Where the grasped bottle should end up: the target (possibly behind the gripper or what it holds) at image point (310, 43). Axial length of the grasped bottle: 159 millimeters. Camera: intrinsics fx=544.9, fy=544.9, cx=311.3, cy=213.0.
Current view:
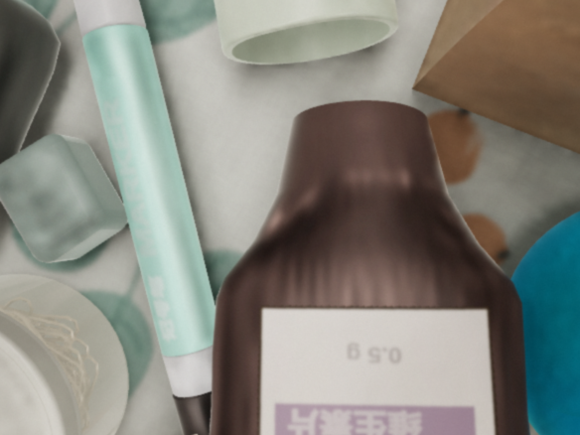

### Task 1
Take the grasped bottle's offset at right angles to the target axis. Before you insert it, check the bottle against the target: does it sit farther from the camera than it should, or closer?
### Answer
Farther

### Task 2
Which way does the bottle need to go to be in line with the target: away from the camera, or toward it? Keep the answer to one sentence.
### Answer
It needs to go toward the camera.

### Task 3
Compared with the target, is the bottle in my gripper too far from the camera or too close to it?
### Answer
It's too far from the camera.

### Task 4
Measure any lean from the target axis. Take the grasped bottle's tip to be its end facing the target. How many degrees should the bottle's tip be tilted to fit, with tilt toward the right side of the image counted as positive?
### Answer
-8°

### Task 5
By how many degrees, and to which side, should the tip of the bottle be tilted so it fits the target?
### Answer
8° to the left

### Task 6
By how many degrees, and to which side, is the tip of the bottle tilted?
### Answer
8° to the right

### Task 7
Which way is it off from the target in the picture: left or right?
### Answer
Right

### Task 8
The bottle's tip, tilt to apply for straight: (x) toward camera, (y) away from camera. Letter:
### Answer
x

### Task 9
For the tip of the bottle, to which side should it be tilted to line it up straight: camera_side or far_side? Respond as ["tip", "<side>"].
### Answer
["tip", "camera_side"]

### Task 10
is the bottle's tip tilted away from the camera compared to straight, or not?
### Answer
yes
